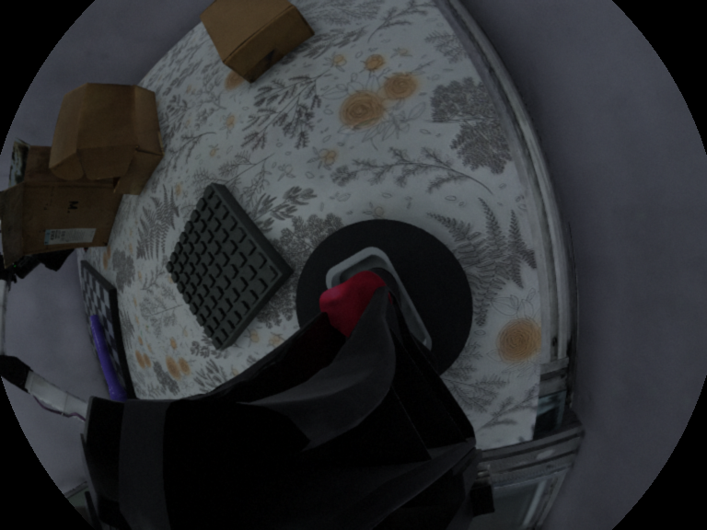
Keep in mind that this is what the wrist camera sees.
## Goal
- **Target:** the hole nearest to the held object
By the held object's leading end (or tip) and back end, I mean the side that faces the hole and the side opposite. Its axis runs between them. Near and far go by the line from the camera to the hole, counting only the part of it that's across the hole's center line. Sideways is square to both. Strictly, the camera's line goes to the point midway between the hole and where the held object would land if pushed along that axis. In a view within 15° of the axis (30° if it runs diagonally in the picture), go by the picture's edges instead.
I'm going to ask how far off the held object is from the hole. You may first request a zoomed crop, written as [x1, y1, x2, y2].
[280, 210, 520, 450]
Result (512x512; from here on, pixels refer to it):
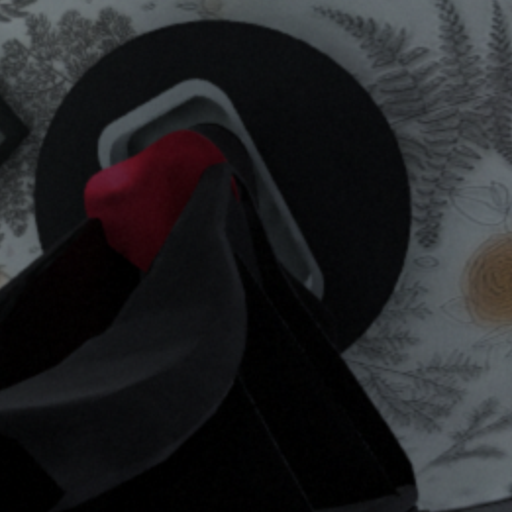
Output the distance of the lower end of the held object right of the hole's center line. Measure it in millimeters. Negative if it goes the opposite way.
10.4
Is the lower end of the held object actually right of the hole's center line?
yes
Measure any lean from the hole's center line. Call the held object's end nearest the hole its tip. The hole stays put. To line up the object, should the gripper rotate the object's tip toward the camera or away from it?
Rotate the tip 5° toward the camera.
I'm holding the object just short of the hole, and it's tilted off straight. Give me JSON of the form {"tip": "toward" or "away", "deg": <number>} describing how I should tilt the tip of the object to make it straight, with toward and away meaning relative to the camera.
{"tip": "toward", "deg": 5}
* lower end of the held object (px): x=222, y=270
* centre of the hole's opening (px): x=209, y=222
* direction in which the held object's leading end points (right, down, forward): [0.26, -0.02, 0.97]
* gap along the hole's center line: 28.5 mm
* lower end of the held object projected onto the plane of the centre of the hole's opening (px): x=238, y=237
